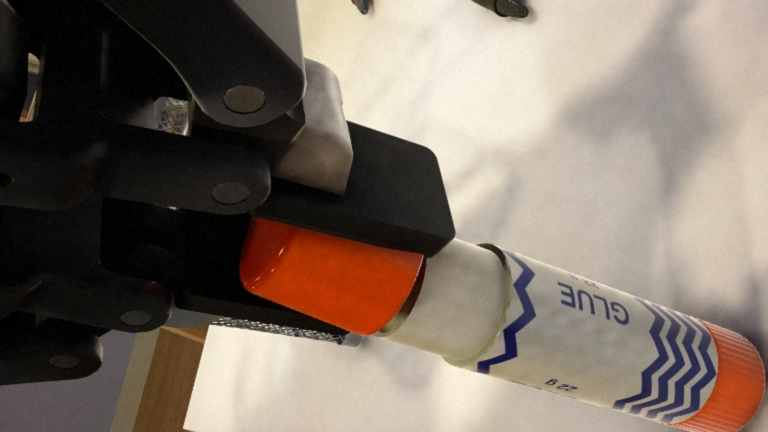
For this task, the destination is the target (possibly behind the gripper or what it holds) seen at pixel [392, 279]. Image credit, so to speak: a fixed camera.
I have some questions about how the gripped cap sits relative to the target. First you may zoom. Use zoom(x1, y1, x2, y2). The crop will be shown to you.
zoom(250, 140, 510, 400)
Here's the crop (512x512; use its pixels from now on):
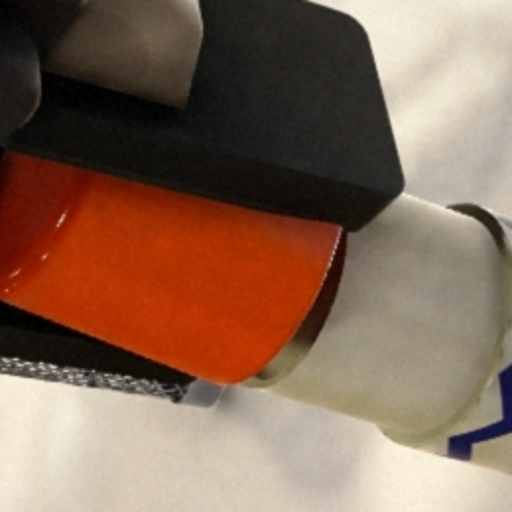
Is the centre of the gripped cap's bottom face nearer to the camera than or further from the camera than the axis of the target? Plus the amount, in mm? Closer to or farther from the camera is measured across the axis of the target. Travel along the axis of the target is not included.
nearer, 4.7 mm
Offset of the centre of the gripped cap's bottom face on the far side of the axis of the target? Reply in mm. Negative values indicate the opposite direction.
-4.7
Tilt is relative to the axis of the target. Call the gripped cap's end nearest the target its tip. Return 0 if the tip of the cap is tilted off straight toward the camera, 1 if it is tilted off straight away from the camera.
0
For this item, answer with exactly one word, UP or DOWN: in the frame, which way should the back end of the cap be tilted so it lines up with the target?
DOWN
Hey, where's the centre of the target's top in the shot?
(280, 274)
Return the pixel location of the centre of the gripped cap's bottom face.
(267, 252)
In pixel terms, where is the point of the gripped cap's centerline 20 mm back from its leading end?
(85, 175)
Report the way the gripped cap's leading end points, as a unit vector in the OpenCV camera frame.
[0.83, 0.38, 0.40]
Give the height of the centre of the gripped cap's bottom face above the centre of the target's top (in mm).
4.7 mm
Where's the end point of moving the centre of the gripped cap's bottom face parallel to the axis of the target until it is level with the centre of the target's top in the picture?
(307, 265)
